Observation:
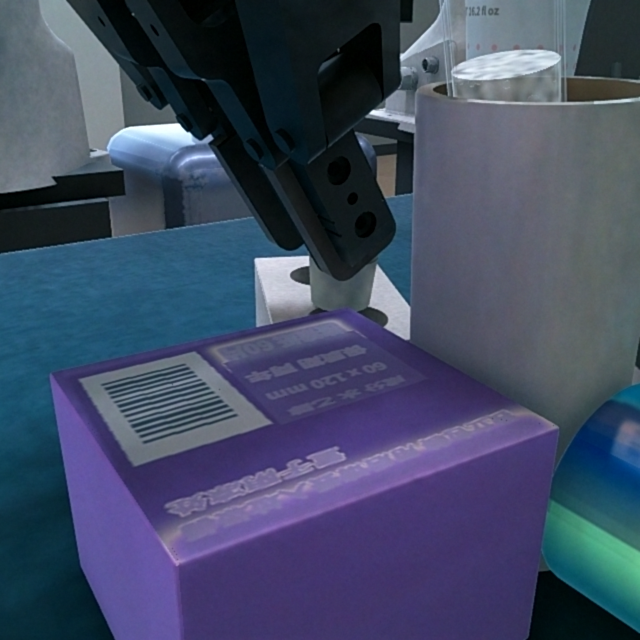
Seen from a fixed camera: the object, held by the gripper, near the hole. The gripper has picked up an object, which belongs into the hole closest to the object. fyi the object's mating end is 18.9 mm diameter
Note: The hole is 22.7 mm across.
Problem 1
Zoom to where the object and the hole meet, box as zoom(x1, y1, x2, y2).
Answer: zoom(240, 220, 430, 410)
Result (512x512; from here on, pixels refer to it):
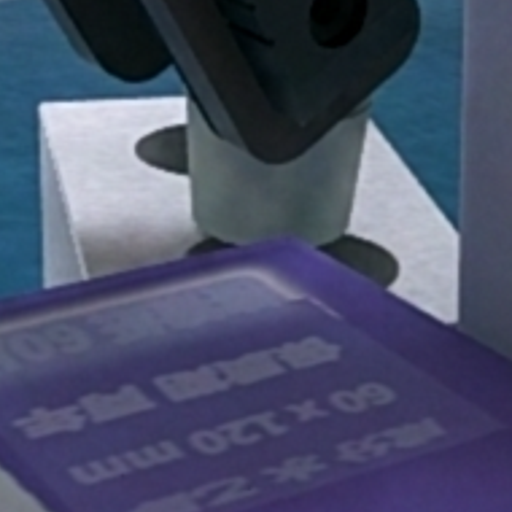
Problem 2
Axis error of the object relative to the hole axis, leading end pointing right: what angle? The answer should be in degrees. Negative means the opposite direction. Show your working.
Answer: Leading end at (270, 219)
10 mm back along its center line: (276, 130)
If it were straight, that would be at (271, 128)
The difference has a component of 4.4 px right
At about 9.72 px/mm, that's 4.4 / 9.72 = 0.5 mm
Its back end leans asin(0.5 / 10) = 3° that way, so its leading end points left
So: -3
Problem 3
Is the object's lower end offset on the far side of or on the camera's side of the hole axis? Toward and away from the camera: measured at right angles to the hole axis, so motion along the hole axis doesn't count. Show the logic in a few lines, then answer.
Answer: Leading end at (270, 219), hole at (289, 265)
Gap along the axis ≈ 2.8 mm
Pushed straight in, it lands at (269, 244)
Its miss has a component of 20.5 px away from the camera
Scale that way ≈ 3.51 px/mm
Offset = 20.5 / 3.51 = 5.8 mm
So: Far side
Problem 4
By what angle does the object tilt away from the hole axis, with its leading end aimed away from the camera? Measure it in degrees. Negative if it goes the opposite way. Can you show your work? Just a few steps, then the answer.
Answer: If it were straight, the object would be seen about 70° from end-on
It's seen about 67° from end-on
Its back end leans 70 - 67 = 3° towards the camera, so its leading end points away from the camera
So: +3
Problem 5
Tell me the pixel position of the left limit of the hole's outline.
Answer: (178, 263)
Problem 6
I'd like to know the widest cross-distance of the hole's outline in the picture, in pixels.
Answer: 222
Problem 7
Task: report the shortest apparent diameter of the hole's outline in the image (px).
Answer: 82
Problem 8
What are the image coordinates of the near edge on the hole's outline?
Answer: (288, 308)
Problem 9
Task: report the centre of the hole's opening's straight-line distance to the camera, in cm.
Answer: 20.2 cm
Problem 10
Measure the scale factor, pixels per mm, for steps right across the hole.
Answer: 9.7
